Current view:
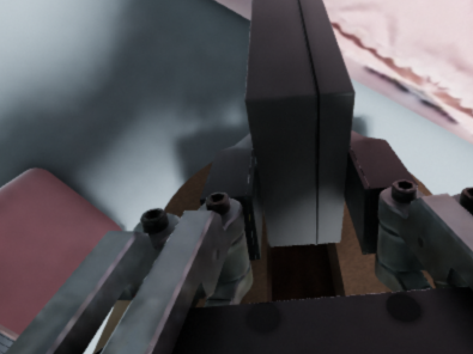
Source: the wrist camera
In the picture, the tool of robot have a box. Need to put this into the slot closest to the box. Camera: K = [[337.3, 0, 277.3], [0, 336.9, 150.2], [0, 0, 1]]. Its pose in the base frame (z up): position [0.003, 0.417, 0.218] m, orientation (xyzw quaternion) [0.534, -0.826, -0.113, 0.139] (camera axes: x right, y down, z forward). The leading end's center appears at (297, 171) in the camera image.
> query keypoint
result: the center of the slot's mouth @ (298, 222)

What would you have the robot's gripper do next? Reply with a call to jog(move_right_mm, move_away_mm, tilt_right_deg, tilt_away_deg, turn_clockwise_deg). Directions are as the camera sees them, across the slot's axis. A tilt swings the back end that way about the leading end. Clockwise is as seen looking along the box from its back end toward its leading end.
jog(-0.5, -22.2, 0, 5, 0)

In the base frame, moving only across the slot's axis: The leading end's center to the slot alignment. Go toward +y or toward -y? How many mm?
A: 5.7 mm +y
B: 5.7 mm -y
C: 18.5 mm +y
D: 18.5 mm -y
A

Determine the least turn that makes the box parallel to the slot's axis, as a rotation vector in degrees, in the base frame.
[2, 5, -1]

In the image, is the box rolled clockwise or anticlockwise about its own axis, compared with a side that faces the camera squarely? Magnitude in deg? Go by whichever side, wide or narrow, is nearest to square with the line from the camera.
anticlockwise, 2 deg

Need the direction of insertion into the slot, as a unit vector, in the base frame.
[-0.91, 0.28, -0.31]
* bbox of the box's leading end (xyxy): [267, 117, 341, 248]
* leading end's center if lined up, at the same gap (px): (297, 205)
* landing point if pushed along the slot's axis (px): (298, 187)
